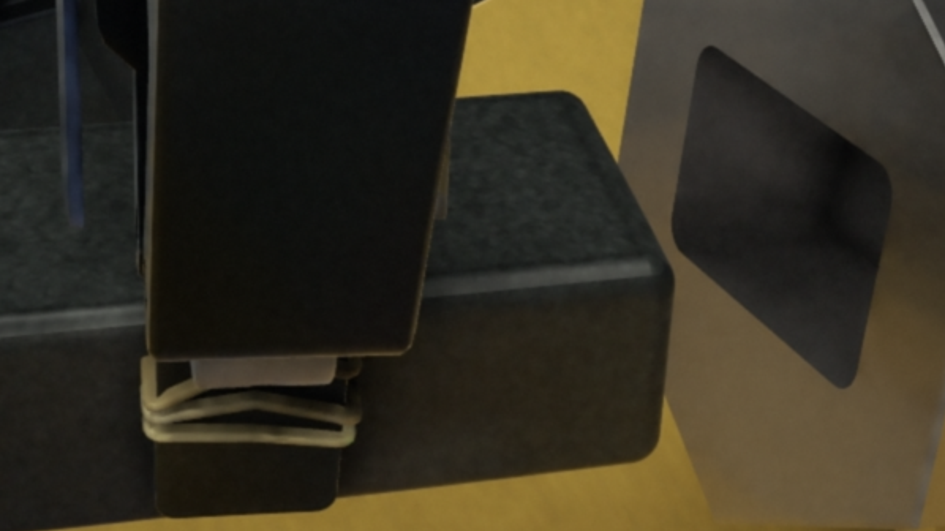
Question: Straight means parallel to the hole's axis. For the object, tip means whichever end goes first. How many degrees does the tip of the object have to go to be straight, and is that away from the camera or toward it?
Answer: 13.4°, away from the camera
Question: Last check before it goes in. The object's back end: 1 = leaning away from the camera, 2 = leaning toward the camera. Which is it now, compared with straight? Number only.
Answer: 1
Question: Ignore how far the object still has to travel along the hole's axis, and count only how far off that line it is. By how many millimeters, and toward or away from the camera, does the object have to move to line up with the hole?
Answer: 2 mm toward the camera.
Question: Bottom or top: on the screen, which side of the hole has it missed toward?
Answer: bottom
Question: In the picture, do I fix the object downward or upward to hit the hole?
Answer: Fix it upward in the picture.
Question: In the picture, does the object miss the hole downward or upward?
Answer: It misses downward in the picture.
